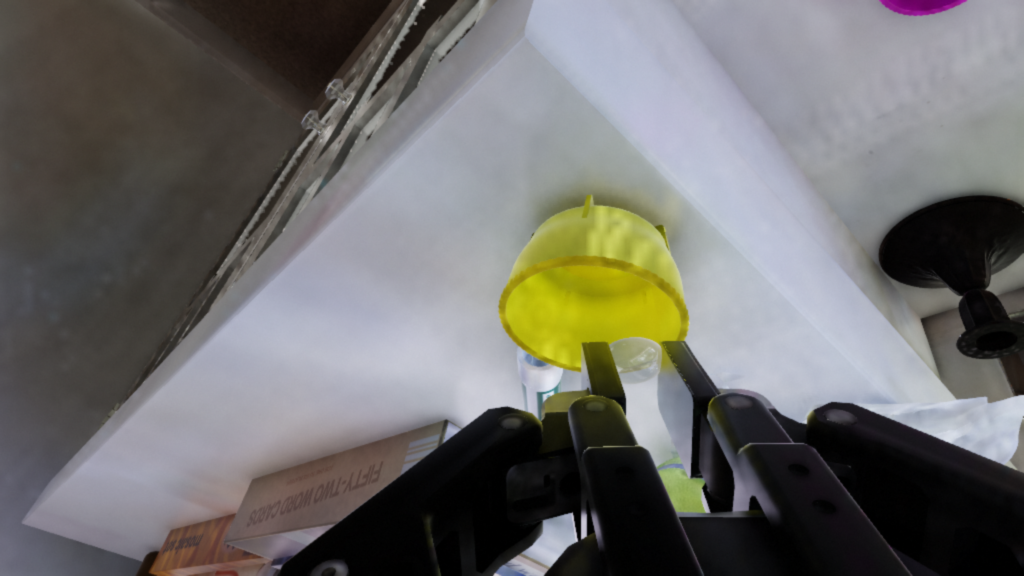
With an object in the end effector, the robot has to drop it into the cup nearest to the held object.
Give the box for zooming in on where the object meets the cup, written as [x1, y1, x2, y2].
[420, 120, 860, 560]
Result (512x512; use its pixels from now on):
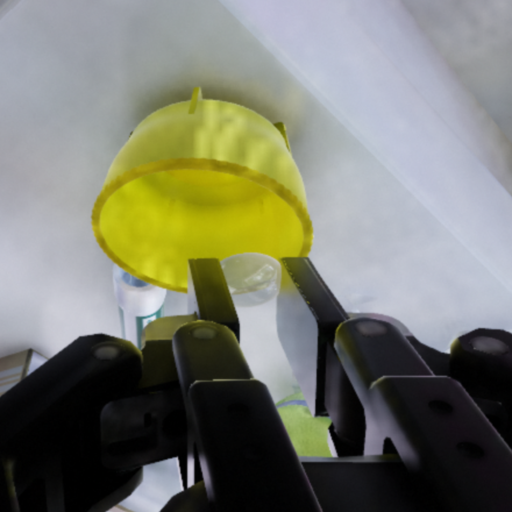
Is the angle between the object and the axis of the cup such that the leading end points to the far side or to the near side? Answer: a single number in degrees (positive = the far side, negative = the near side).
0.6
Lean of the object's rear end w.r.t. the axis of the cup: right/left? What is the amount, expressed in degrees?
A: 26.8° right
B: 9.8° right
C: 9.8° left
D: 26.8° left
B
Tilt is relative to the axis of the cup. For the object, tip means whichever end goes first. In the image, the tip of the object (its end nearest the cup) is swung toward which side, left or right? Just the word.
left
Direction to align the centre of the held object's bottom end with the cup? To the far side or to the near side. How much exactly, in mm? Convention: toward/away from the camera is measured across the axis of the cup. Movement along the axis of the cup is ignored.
2.6 mm to the far side
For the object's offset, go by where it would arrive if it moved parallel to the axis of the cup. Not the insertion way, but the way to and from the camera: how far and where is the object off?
2.6 mm too close to the camera
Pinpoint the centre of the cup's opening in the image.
(198, 238)
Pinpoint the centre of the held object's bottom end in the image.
(245, 271)
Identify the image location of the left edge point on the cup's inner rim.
(99, 229)
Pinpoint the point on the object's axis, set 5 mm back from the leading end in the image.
(247, 288)
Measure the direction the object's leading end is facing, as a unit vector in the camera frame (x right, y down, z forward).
[0.00, -0.76, 0.65]
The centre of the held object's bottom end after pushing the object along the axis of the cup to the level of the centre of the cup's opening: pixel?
(246, 236)
